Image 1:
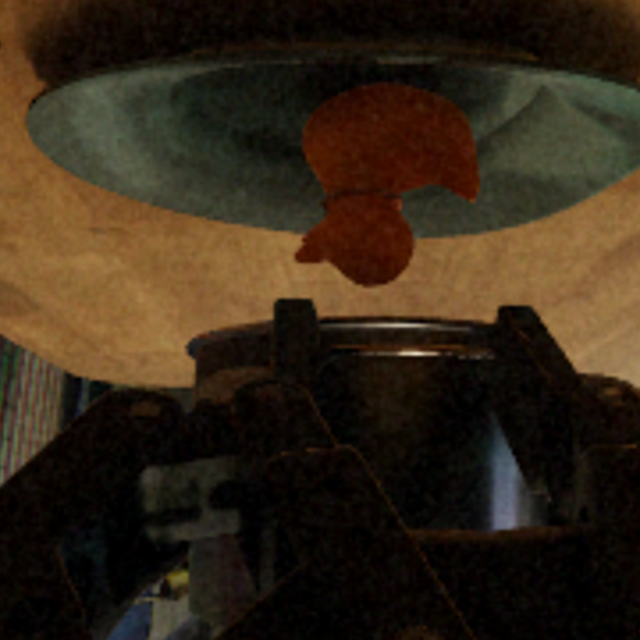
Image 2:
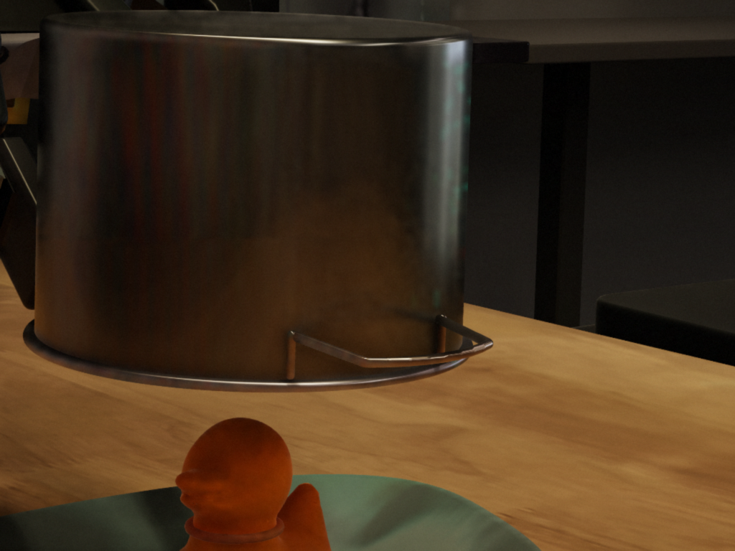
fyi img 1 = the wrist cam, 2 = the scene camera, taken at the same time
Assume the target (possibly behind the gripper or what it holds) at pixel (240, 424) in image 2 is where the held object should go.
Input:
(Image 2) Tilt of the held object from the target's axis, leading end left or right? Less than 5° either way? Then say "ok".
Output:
ok
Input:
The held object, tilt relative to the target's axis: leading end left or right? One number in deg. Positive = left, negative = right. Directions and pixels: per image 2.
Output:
+1
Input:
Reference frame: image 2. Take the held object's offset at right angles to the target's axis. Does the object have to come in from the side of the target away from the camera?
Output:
No
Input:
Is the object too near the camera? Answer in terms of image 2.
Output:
Yes
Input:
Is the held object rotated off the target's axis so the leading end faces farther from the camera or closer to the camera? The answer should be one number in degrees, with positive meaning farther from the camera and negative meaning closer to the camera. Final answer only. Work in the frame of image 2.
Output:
0
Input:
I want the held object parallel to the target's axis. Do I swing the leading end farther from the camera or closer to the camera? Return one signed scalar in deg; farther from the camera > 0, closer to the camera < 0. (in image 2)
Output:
0
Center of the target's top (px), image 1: (370, 281)
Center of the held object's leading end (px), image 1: (370, 351)
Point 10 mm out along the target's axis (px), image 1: (370, 318)
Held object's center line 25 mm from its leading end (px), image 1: (369, 447)
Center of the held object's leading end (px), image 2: (249, 342)
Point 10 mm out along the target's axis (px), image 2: (241, 378)
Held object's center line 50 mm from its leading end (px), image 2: (255, 109)
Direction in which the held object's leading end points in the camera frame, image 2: [-0.04, 0.98, 0.17]
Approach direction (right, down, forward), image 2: [-0.03, 0.99, 0.17]
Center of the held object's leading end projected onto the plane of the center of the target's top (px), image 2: (247, 426)
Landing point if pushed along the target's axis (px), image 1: (370, 283)
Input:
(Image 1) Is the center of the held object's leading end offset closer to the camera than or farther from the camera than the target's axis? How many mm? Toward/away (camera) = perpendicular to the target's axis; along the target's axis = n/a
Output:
Farther, 2.4 mm
